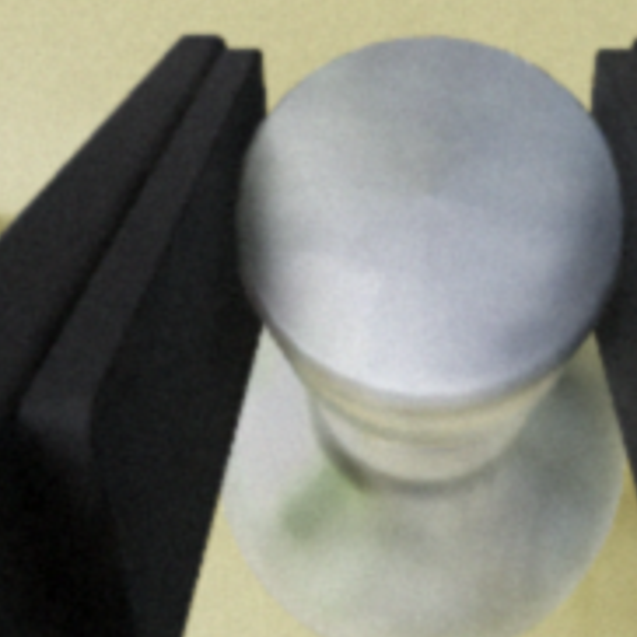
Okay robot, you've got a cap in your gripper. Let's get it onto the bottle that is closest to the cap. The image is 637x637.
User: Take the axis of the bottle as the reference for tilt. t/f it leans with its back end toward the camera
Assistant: true

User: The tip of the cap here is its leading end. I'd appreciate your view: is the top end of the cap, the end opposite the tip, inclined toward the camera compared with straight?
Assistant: Yes

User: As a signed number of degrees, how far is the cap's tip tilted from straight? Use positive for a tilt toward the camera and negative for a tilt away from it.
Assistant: -2°
